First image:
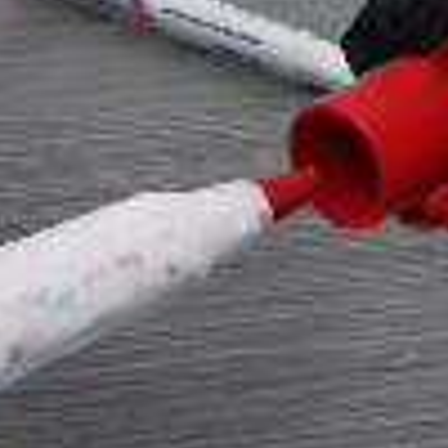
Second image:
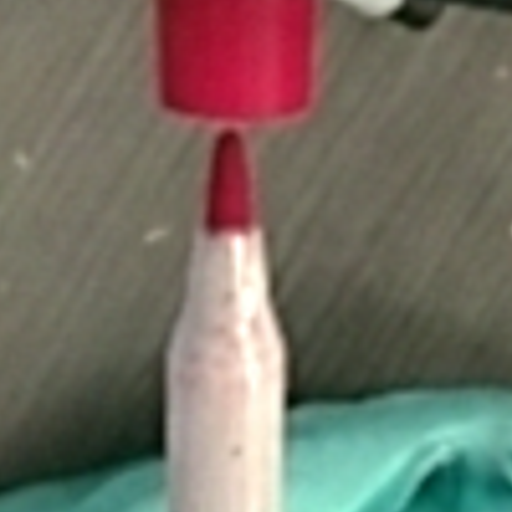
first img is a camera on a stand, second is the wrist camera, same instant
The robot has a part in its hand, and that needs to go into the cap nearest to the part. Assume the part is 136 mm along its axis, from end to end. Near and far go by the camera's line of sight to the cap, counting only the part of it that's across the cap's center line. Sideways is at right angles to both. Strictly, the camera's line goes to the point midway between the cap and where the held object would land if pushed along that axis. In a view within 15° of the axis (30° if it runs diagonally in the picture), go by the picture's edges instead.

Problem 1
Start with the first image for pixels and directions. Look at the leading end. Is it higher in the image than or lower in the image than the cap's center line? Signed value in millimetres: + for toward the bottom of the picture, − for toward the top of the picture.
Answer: 0
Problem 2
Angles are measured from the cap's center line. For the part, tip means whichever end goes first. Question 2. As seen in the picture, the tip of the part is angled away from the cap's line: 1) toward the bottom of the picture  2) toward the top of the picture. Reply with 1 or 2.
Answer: 1
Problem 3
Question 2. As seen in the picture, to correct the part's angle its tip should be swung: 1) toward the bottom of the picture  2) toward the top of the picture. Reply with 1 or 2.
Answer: 2
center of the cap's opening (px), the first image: x=335, y=168
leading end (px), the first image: x=318, y=179
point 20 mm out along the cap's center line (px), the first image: x=145, y=269
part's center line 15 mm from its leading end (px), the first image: x=171, y=242
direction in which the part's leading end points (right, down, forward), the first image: [0.66, -0.28, 0.70]
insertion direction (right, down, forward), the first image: [0.63, -0.34, 0.70]
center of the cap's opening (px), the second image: x=234, y=105
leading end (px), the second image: x=230, y=128
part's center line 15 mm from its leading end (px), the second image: x=227, y=334
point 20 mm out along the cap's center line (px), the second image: x=231, y=372
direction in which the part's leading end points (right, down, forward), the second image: [0.00, -0.91, -0.42]
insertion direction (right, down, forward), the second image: [-0.01, -0.88, -0.48]
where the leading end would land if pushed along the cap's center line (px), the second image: x=230, y=104
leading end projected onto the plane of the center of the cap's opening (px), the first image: x=333, y=171
